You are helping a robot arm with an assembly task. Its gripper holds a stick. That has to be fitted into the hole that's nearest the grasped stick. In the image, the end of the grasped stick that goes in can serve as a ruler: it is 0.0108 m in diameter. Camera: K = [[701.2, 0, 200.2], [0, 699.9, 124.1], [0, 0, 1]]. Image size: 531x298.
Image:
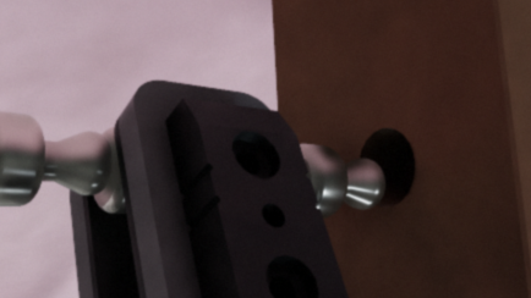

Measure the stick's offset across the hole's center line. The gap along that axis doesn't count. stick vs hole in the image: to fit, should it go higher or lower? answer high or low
high
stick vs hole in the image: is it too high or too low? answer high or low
low
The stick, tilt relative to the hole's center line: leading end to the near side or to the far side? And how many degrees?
far side, 1.9°
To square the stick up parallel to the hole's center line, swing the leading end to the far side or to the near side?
near side
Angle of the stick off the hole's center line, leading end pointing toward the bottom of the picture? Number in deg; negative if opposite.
0.2
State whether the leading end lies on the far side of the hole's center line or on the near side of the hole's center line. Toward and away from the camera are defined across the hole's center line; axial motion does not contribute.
near side
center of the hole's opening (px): (385, 167)
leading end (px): (371, 184)
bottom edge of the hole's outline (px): (384, 207)
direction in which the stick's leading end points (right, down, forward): [0.86, 0.08, 0.50]
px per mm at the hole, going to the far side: 4.0
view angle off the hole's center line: 46.6°
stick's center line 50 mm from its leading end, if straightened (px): (93, 172)
